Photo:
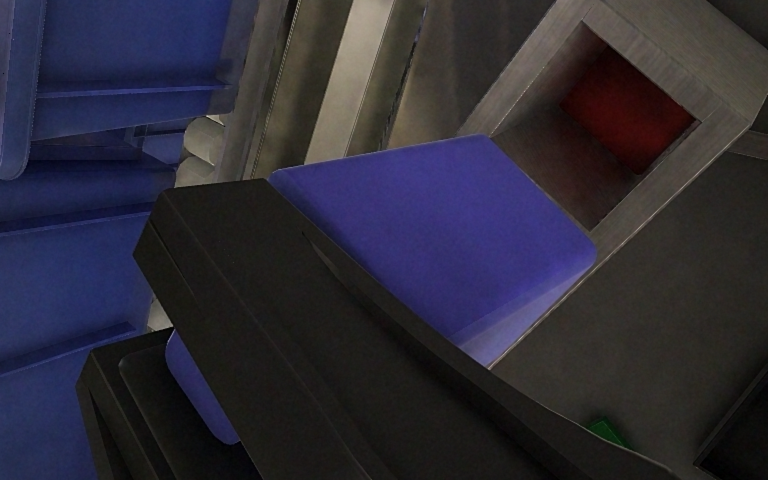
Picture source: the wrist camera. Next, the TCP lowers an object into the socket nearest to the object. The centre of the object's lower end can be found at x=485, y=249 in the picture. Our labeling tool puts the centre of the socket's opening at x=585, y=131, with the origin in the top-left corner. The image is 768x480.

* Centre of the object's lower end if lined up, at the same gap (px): x=513, y=179
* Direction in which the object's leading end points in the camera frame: [0.61, -0.21, 0.76]
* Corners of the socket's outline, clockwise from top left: x=581, y=21, x=701, y=122, x=589, y=232, x=487, y=138

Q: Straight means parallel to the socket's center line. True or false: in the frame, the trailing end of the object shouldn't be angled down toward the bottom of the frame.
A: False

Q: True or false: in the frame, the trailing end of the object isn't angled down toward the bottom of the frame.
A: True
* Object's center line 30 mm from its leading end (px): x=417, y=279
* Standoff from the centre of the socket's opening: 60.8 mm

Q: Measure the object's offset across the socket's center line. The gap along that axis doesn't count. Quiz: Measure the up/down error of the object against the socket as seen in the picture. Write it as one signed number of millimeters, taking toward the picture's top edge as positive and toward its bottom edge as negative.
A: -19.5 mm

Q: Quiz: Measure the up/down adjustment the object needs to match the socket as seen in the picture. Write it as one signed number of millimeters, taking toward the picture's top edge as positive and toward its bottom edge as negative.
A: +19.5 mm
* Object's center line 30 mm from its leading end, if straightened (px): x=430, y=293

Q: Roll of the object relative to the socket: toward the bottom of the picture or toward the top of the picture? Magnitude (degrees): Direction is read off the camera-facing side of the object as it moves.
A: Up, 1.0°

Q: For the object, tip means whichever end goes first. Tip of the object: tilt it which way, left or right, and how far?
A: 6.8° to the left

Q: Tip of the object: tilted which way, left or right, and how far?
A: 6.8° to the right

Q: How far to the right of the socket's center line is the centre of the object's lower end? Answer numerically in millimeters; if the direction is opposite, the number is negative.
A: -6.2
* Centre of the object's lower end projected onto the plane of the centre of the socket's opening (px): x=560, y=188
